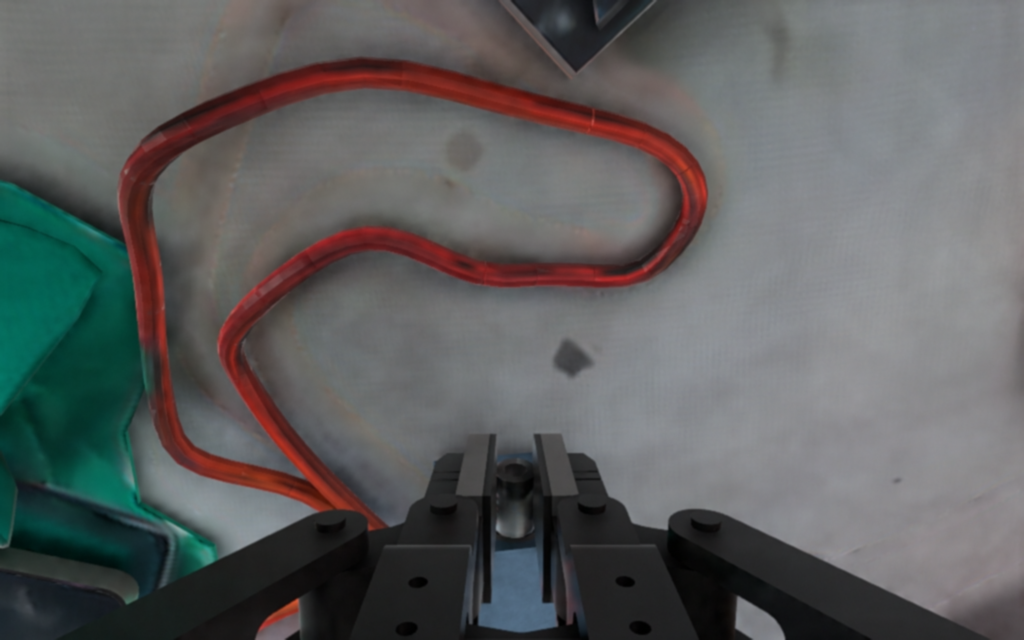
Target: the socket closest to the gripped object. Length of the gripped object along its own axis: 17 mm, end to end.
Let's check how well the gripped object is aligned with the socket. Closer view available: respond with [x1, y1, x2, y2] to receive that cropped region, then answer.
[430, 450, 580, 600]
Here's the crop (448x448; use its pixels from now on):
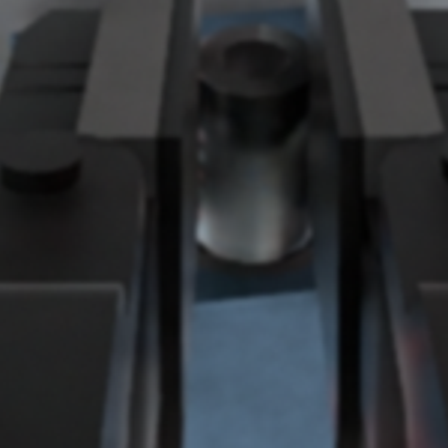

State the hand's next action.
Move the gripped object 5.5 mm further from the camera. Then slide it straight in.
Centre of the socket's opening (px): [251, 208]
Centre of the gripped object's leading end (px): [253, 234]
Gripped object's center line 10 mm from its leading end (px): [253, 133]
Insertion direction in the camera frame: [0.00, 0.94, 0.34]
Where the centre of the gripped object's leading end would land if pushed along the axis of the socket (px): [252, 250]
